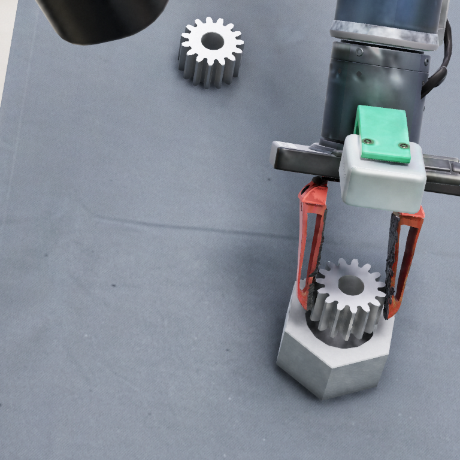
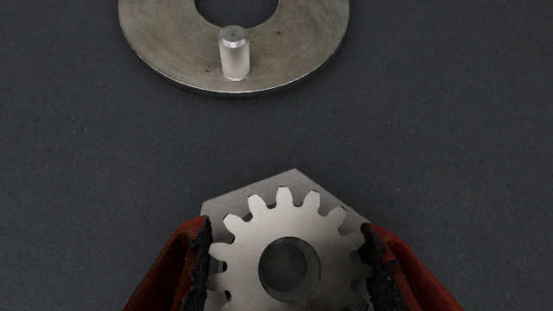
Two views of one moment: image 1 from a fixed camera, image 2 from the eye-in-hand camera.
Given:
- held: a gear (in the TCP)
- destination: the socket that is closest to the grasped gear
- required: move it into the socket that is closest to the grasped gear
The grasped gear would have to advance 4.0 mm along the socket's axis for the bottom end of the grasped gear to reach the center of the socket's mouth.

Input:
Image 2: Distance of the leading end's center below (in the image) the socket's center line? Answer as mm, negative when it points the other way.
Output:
+0.4
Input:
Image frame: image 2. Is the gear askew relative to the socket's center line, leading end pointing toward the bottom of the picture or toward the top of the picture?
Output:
up
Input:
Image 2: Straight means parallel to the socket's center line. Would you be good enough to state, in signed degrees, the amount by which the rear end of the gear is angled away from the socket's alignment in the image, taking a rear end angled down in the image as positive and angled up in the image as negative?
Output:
+7.9°
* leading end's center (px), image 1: [343, 312]
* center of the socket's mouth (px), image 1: [341, 316]
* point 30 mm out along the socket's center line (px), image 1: [349, 289]
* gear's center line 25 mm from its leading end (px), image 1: [350, 285]
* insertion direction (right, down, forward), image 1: [-0.11, 0.56, 0.82]
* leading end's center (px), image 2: [283, 266]
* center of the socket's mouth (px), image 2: [283, 266]
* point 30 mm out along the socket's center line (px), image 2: [292, 252]
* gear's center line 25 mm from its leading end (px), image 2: [289, 268]
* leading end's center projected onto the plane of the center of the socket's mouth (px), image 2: [282, 267]
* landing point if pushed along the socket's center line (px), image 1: [342, 316]
